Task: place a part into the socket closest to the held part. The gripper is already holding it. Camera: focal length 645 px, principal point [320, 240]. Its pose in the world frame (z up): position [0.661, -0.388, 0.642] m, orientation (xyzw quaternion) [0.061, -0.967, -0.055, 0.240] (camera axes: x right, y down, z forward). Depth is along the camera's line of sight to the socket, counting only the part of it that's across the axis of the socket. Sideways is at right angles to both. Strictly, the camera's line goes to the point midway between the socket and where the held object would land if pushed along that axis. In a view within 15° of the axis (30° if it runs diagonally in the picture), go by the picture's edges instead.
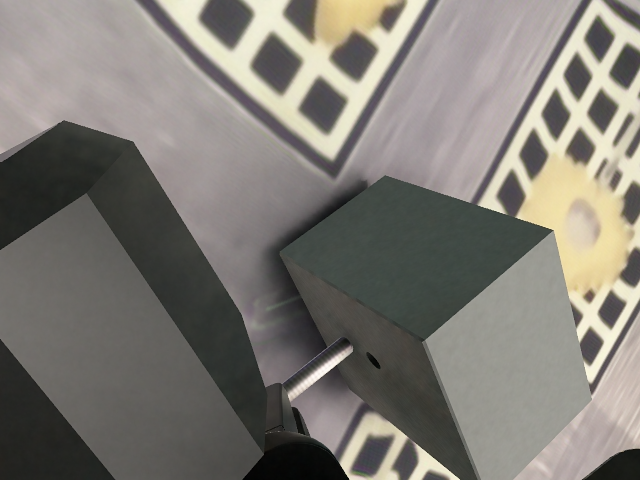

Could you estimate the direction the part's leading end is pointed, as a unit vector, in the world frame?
[-0.77, -0.64, 0.01]

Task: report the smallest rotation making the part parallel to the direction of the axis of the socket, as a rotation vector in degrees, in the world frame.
[0, -1, 0]

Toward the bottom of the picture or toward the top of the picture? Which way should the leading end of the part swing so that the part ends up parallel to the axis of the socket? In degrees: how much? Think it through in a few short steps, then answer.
Leading end at [348, 342]
20 mm back along its center line: [294, 386]
If it were straight, that would be at [295, 386]
The difference has a component of 0.8 px toward the top of the picture
At about 3.6 px/mm, that's 0.8 / 3.6 = 0.2 mm
Its tail end leans asin(0.2 / 20) = 1° that way, so its leading end points toward the bottom of the picture
=> up, 1 deg

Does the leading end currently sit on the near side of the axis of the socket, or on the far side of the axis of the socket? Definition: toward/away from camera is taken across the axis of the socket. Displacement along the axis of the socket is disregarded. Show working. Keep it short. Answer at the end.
Leading end at [348, 342], socket at [373, 360]
Gap along the axis ≈ 1.4 mm
Pushed straight in, it lands at [352, 339]
Its miss has a component of 3.4 px to the far side
Scale that way ≈ 0.91 px/mm
Offset = 3.4 / 0.91 = 3.7 mm
=> far side

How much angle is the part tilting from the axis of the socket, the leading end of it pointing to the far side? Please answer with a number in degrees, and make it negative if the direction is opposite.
0

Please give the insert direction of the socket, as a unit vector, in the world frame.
[-0.77, -0.64, 0.00]

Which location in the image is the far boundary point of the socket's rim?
[370, 362]

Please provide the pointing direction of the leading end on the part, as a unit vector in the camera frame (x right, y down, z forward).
[0.77, -0.56, 0.30]

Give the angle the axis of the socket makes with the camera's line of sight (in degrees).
75 deg

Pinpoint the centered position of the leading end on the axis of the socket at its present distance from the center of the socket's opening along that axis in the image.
[369, 363]
